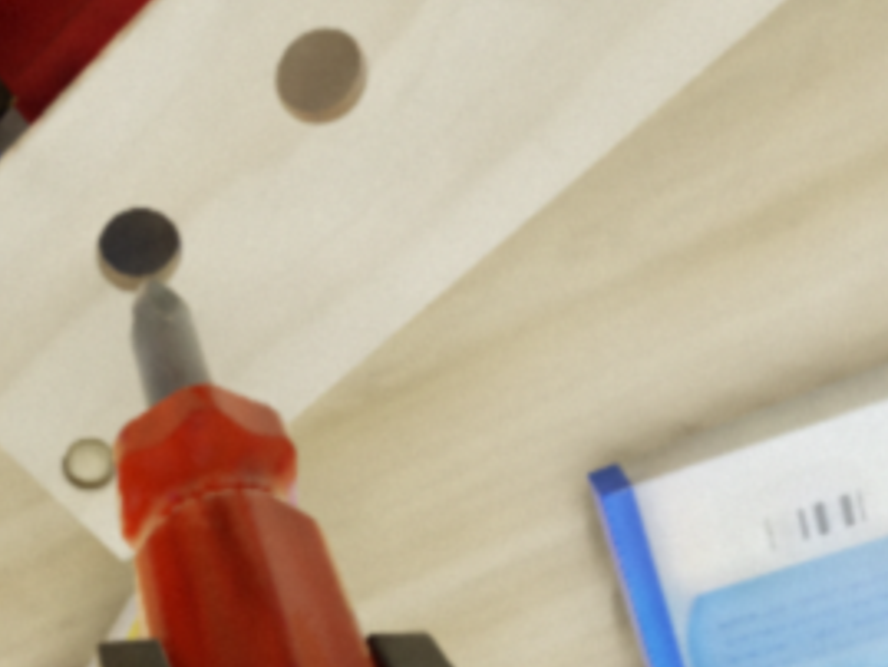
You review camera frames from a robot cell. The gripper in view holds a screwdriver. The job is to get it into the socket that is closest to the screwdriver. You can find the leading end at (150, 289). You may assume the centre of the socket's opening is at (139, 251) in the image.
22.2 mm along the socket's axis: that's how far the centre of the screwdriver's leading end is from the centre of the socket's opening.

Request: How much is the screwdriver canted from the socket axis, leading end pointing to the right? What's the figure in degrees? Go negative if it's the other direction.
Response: -6
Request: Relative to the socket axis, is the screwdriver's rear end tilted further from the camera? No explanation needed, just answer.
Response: yes
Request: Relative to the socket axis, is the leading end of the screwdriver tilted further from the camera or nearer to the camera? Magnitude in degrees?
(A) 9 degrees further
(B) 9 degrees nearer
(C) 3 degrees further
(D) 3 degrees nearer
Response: B
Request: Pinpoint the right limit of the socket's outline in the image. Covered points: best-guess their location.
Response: (181, 248)
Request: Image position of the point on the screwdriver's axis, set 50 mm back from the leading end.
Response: (195, 453)
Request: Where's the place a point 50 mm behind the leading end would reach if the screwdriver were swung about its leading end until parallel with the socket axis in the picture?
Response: (156, 405)
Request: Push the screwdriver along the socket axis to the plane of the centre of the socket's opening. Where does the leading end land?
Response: (148, 250)
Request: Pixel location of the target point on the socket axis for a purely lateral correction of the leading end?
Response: (140, 290)
